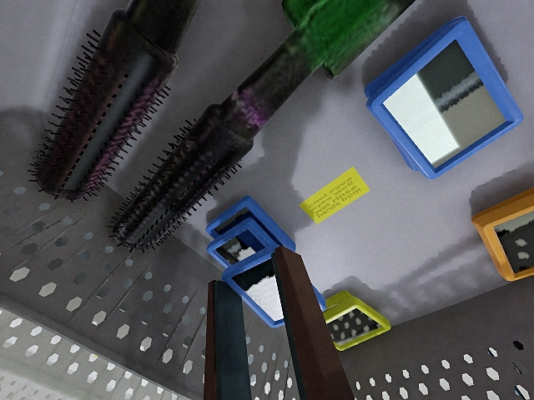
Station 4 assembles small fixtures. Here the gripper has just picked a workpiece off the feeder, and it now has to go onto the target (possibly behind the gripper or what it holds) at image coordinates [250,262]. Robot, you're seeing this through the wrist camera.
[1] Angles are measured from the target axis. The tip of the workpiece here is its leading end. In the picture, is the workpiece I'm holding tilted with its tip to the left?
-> No

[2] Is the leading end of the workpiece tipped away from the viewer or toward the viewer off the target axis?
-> away

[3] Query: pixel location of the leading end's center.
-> [274, 284]

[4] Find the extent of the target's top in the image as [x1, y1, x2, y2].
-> [203, 221, 297, 294]

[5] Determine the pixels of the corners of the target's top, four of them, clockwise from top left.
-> [203, 249], [248, 221], [297, 274], [252, 294]

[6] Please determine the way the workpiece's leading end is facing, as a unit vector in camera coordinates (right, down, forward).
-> [0.14, -0.45, 0.88]

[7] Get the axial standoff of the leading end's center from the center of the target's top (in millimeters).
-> 16.7 mm

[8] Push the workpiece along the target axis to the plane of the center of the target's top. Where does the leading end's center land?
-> [276, 264]

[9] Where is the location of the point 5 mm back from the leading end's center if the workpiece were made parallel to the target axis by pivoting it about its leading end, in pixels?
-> [274, 291]
